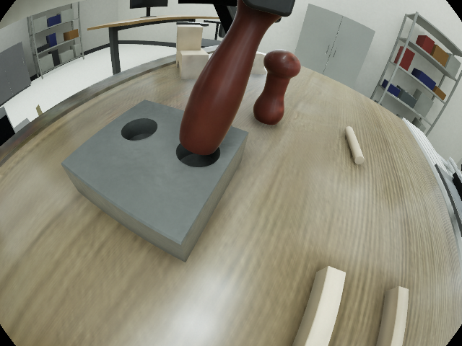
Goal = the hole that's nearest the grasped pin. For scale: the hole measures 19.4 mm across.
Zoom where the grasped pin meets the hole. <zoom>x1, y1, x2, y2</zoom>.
<zoom>90, 0, 370, 280</zoom>
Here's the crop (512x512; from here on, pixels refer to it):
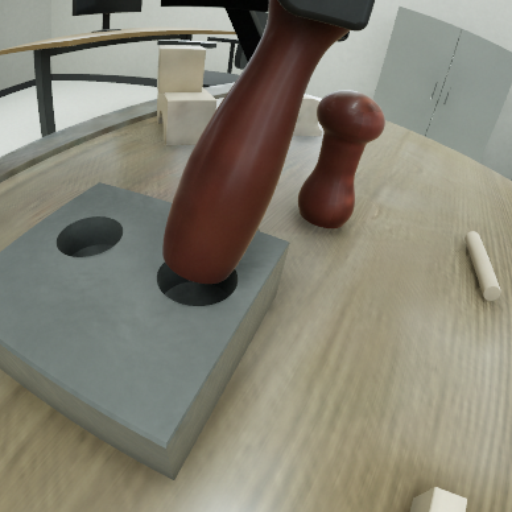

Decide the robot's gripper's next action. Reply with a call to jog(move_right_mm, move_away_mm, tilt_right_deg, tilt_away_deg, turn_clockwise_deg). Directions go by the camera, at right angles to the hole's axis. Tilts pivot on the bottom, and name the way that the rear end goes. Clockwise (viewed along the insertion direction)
jog(0.4, -0.5, -16, -4, 0)

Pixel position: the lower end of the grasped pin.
(196, 261)

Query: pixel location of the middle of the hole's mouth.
(197, 276)

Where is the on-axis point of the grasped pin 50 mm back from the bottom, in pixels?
(290, 49)

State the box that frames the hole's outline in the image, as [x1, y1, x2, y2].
[156, 251, 237, 306]

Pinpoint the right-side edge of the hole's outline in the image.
(237, 277)

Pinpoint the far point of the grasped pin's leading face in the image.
(196, 242)

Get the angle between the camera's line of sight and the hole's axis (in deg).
48°

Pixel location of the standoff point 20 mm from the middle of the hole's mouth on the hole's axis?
(201, 203)

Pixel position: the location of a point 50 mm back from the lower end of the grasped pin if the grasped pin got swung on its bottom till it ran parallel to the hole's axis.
(215, 29)

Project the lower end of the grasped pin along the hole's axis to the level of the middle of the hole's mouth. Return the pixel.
(195, 275)

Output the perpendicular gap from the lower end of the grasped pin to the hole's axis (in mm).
0.6 mm
